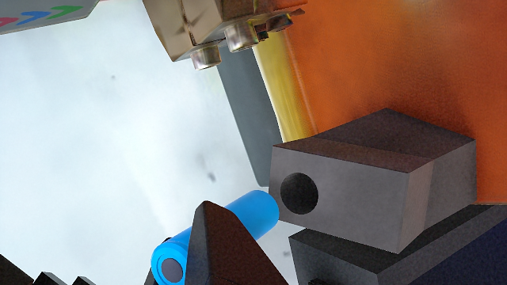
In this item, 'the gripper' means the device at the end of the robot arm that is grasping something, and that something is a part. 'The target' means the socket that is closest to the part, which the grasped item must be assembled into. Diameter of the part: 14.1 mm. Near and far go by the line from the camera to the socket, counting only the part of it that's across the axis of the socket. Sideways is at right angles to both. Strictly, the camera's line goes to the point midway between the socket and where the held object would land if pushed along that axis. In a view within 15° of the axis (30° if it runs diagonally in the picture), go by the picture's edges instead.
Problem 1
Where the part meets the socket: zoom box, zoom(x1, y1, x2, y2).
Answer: zoom(230, 140, 350, 260)
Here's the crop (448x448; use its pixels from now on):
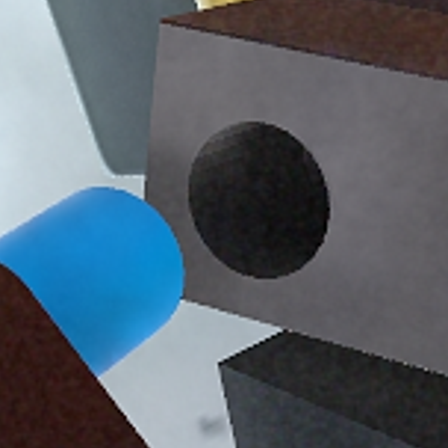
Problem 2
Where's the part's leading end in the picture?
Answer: x=115, y=261
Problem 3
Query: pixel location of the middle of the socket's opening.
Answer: x=257, y=200
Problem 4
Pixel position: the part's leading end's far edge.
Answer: x=54, y=286
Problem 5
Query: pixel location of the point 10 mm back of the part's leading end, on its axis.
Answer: x=62, y=297
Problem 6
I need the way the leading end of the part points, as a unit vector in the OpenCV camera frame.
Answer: [0.46, -0.20, 0.87]
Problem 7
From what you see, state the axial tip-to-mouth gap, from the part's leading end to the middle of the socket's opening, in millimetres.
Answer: 26.0
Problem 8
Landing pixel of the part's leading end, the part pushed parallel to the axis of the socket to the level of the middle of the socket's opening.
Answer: x=252, y=204
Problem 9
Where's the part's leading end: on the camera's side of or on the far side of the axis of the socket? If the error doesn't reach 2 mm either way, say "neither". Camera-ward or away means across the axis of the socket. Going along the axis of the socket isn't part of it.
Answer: neither
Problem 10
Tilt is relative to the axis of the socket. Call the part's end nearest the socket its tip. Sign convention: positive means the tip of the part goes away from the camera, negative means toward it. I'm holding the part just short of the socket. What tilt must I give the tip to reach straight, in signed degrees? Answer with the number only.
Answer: -2
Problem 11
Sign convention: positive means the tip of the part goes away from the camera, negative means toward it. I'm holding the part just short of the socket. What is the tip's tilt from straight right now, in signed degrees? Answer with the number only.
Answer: 2
